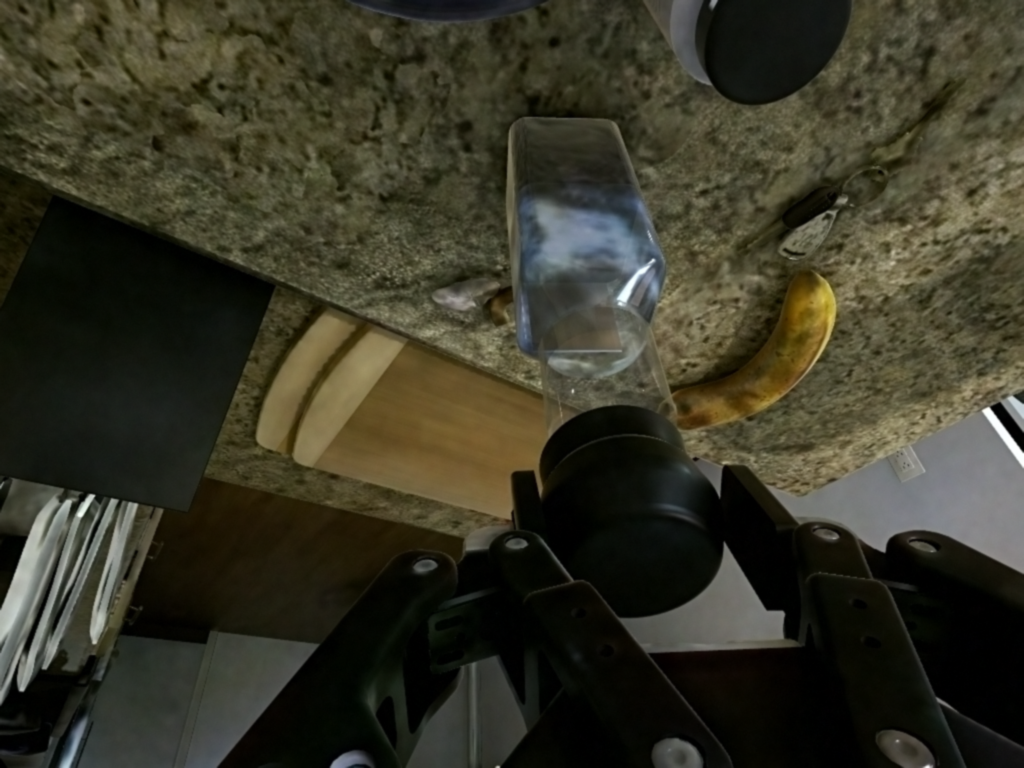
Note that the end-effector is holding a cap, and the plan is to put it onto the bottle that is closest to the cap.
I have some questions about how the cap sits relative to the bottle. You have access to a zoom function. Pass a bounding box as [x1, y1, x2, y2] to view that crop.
[440, 340, 750, 650]
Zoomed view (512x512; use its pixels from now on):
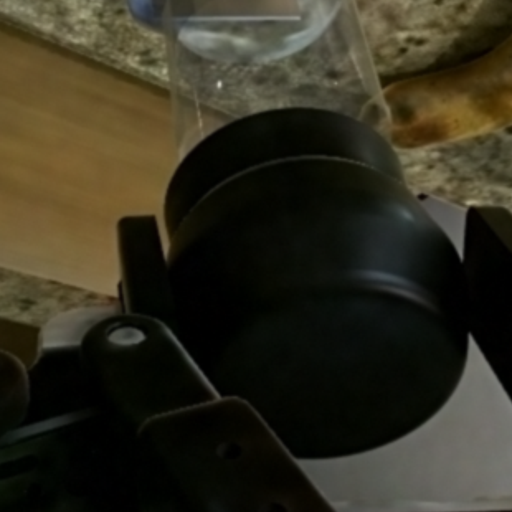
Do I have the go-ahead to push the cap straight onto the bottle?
Not yet. Tilt the cap's rear end 3° left and 17° away from the camera, pivoting on its leading end. Shift the cap 2 mm right. Then push it straight on.
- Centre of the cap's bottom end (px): (284, 205)
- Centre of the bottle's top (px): (284, 155)
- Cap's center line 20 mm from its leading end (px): (303, 279)
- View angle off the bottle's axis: 57°
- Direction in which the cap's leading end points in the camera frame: [-0.02, -0.54, 0.84]
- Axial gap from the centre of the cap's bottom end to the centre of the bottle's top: 11 mm
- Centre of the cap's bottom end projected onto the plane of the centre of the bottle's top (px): (275, 157)
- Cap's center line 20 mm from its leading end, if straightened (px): (302, 298)
